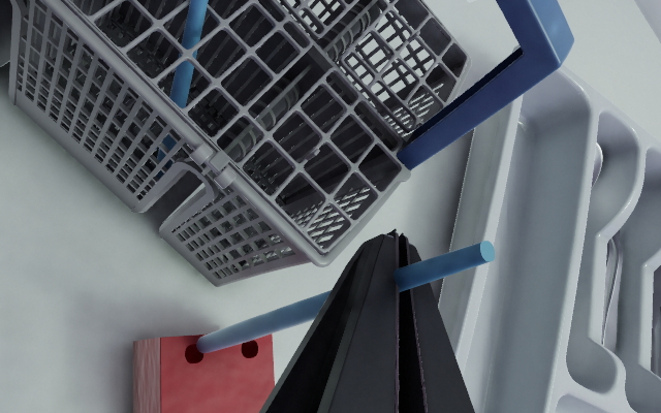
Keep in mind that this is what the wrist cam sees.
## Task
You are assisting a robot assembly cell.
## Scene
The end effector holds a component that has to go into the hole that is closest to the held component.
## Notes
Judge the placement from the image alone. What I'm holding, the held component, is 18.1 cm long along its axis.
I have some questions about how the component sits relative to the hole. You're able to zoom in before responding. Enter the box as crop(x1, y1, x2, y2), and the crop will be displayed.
crop(140, 300, 250, 410)
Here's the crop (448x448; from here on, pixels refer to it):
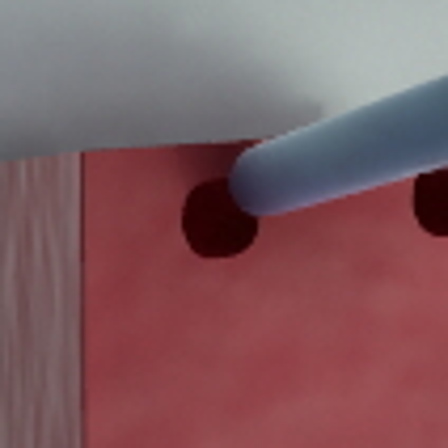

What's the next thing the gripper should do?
Swing the component's back end 3 deg down in the image and 4 deg farther from the camera, pivoting on its leading end. Move the component 3.6 mm down in the image and 3.4 mm closer to the camera. Then push it straight in.

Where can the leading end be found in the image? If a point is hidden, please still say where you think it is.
x=263, y=181

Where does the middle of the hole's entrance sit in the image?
x=221, y=217

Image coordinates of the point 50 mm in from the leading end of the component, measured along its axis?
x=405, y=134

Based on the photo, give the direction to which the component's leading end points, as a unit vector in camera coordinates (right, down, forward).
[-0.44, 0.30, 0.85]

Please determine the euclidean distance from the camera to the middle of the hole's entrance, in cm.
25.9 cm

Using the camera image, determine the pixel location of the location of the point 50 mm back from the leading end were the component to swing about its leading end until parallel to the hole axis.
x=441, y=167

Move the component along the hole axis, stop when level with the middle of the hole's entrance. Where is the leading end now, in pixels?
x=251, y=182
